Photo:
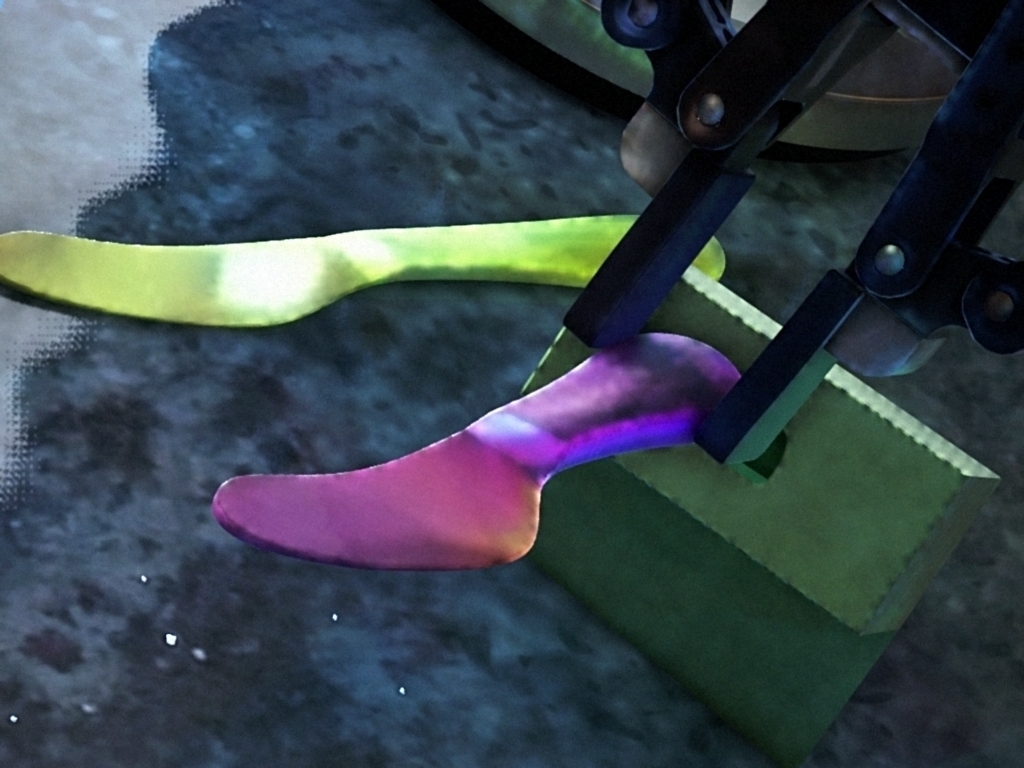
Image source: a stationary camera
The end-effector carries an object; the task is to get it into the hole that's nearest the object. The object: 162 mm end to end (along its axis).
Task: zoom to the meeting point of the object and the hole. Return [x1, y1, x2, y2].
[530, 30, 980, 480]
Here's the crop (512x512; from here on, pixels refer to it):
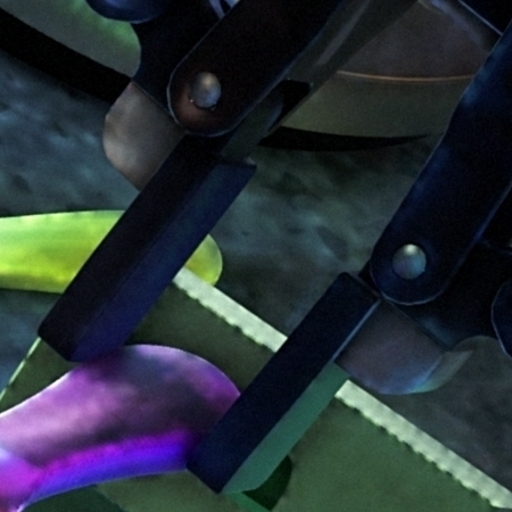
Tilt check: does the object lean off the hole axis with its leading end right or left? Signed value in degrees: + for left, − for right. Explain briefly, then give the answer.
Leading end at (200, 384)
50 mm back along its center line: (73, 436)
If it were straight, that would be at (123, 370)
The difference has a component of 52.0 px left
At about 7.01 px/mm, that's 52.0 / 7.01 = 7.4 mm
Its back end leans asin(7.4 / 50) = 9° that way, so its leading end points right
=> -9
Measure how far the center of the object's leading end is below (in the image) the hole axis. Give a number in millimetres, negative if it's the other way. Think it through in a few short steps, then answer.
Leading end at (200, 384), hole at (209, 431)
Gap along the axis ≈ 4.9 mm
Pushed straight in, it lands at (207, 386)
Its miss has a component of 45.7 px up in the image
Scale that way ≈ 6.62 px/mm
Offset = 45.7 / 6.62 = 6.9 mm
=> -6.9
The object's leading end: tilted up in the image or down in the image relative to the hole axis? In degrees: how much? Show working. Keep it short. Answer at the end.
Leading end at (200, 384)
50 mm back along its center line: (73, 436)
If it were straight, that would be at (123, 370)
The difference has a component of 65.7 px down in the image
At about 7.2 px/mm, that's 65.7 / 7.2 = 9.1 mm
Its back end leans asin(9.1 / 50) = 10° that way, so its leading end points up in the image
=> 10° up
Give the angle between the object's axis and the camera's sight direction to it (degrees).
22
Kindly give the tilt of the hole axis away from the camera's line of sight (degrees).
12
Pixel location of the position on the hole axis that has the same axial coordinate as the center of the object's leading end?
(202, 430)
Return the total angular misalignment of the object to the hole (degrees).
14
